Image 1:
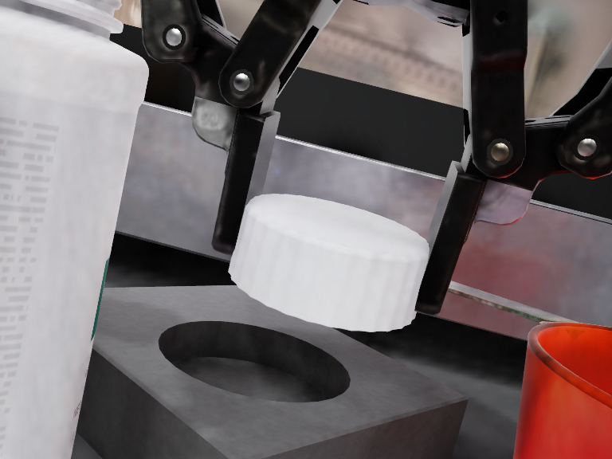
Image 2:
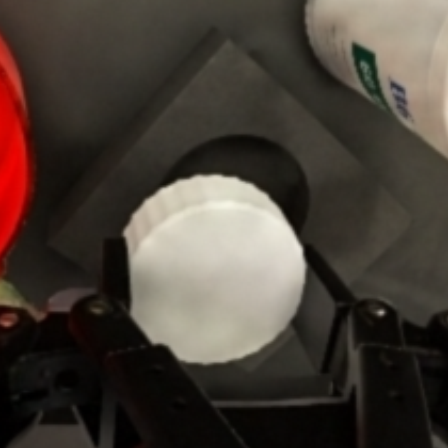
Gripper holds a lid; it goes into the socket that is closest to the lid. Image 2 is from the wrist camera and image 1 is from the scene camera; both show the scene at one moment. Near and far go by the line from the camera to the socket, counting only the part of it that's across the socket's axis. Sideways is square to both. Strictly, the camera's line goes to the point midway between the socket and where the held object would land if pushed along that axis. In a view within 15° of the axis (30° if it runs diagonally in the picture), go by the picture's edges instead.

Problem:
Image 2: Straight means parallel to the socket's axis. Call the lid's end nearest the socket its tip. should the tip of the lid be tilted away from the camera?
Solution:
no
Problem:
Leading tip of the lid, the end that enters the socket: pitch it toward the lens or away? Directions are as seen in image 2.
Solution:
Toward the lens
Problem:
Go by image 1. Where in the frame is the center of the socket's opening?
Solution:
(255, 356)
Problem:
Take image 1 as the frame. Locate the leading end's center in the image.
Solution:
(322, 289)
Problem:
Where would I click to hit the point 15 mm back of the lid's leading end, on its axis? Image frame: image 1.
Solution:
(335, 236)
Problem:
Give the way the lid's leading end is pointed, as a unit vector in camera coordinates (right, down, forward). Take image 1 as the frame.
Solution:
[-0.24, 0.94, 0.24]
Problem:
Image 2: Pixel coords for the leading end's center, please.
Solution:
(205, 257)
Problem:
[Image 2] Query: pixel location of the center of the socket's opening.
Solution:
(233, 210)
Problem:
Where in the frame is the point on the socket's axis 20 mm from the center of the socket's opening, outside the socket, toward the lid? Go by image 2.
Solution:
(248, 241)
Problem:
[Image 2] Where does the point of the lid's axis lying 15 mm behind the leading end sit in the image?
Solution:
(215, 282)
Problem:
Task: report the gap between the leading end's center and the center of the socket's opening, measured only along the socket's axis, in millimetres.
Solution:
21.7 mm
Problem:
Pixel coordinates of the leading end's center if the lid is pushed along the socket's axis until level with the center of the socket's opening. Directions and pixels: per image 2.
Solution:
(194, 221)
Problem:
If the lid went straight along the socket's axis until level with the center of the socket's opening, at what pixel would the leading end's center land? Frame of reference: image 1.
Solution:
(303, 363)
